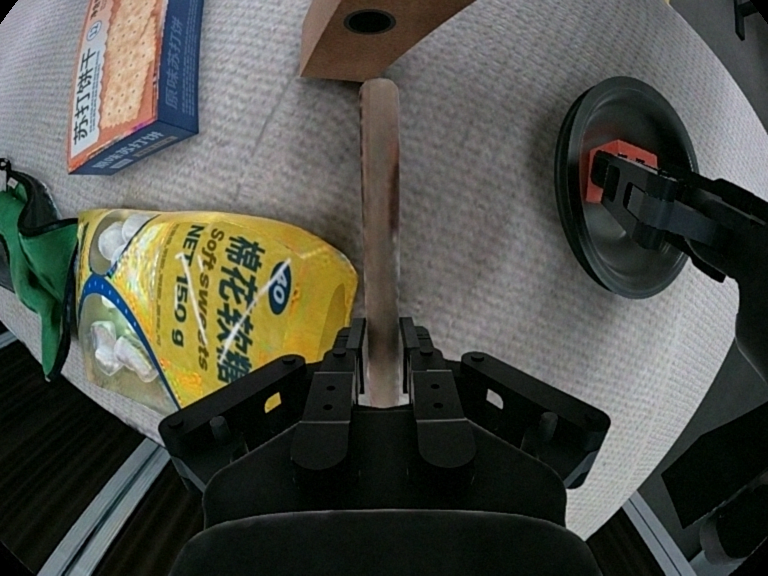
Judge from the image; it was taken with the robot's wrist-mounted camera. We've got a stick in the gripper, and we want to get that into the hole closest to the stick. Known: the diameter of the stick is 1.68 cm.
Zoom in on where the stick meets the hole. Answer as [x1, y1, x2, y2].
[250, 0, 520, 270]
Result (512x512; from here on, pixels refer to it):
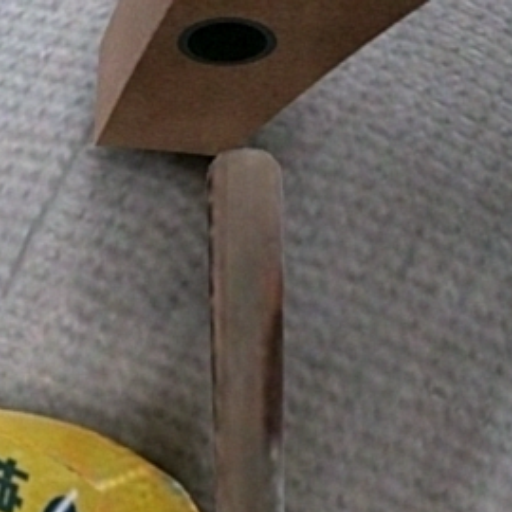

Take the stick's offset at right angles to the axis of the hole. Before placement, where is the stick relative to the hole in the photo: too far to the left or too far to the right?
It's too far to the right.

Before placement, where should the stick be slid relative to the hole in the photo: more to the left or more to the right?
It should be slid more to the left.

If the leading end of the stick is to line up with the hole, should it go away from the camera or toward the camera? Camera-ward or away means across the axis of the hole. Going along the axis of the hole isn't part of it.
Toward

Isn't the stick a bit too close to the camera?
No

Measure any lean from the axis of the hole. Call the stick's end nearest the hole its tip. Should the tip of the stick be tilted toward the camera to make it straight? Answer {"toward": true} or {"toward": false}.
{"toward": false}

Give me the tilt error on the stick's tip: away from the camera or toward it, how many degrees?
Toward the camera, 7°

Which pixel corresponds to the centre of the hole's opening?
[227, 42]

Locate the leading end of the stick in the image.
[244, 155]

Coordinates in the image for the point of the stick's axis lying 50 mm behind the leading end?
[247, 370]

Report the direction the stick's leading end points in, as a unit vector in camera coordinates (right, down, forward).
[-0.01, -0.93, -0.36]

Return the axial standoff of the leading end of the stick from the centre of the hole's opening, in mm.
26 mm

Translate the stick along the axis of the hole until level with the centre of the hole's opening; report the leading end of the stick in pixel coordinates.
[243, 60]

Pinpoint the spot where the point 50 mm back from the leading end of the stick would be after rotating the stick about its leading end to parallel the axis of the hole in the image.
[246, 370]
